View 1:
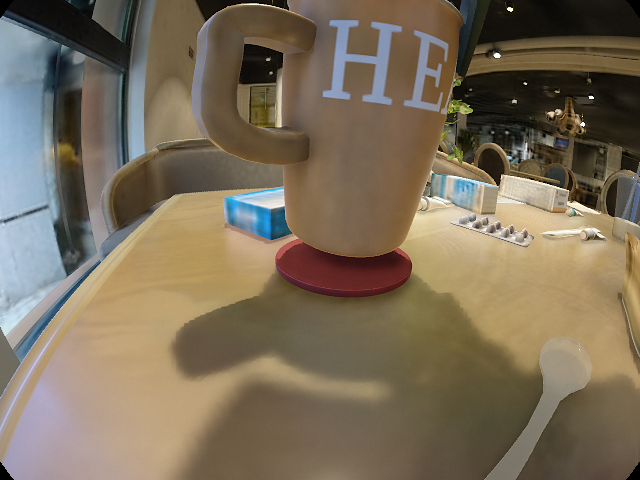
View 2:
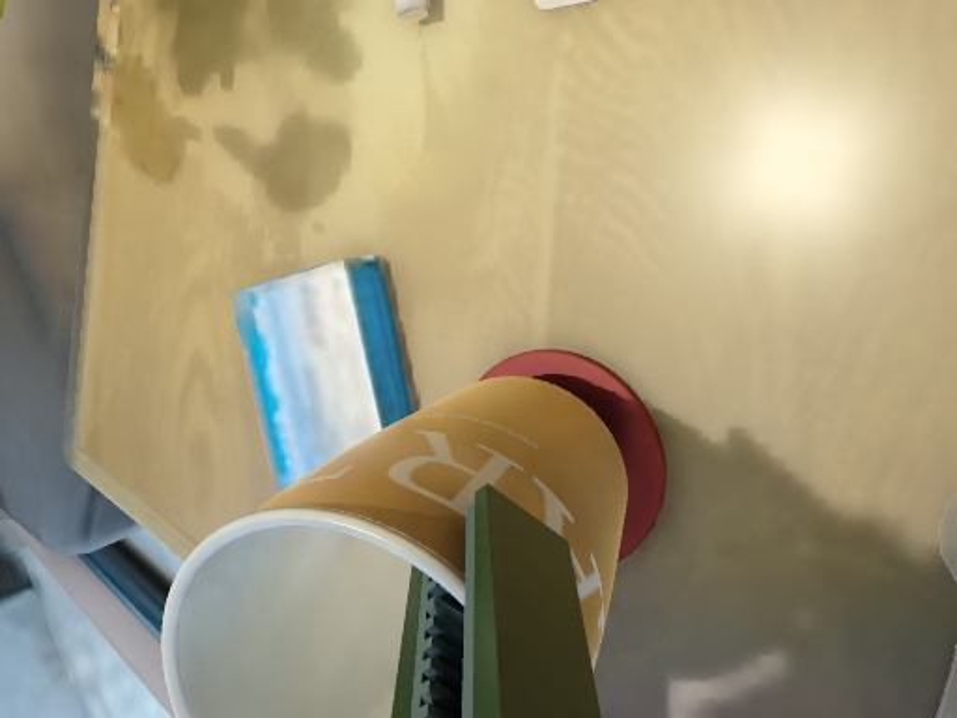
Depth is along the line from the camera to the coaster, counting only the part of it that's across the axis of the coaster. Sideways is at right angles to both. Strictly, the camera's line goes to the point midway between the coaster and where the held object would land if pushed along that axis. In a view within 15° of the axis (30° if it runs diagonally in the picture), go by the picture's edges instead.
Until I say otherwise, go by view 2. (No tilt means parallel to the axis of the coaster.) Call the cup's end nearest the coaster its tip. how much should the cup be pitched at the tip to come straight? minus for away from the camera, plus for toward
+7°
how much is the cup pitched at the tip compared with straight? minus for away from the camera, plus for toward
-7°
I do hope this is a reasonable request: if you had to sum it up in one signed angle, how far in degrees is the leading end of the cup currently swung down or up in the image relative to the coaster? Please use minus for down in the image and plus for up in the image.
+10°
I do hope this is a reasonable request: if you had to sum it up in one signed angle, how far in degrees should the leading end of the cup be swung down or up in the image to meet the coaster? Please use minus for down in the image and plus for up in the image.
-10°
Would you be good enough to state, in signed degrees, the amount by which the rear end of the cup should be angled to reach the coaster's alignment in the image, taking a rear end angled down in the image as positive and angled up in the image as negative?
-10°
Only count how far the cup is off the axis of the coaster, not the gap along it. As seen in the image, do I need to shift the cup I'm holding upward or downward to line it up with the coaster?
downward
